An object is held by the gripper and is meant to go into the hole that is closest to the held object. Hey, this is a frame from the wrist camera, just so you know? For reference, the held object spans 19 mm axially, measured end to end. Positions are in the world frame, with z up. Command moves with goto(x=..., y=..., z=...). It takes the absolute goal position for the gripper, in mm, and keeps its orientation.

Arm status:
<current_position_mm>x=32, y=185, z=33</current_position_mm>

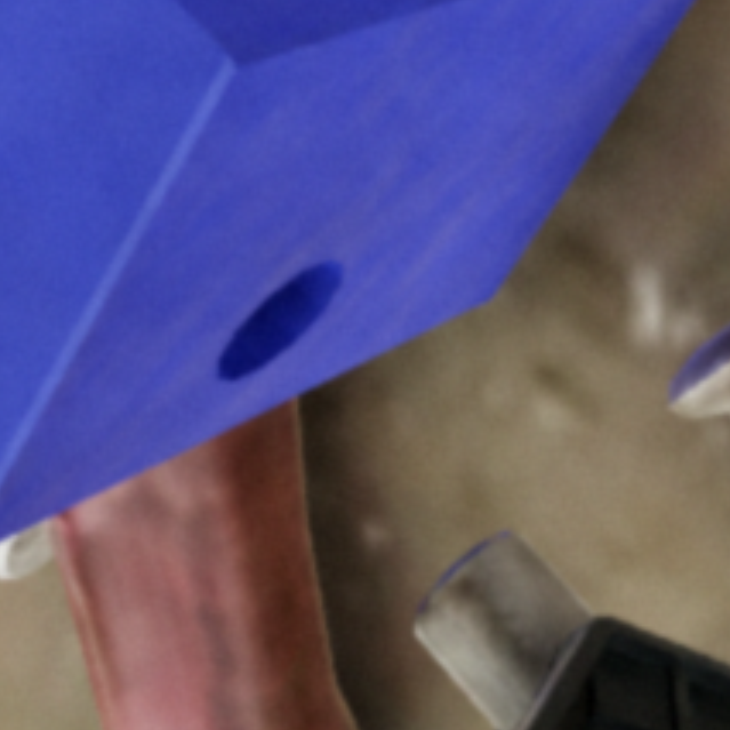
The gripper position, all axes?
x=32, y=185, z=33
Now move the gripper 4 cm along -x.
goto(x=-8, y=185, z=33)
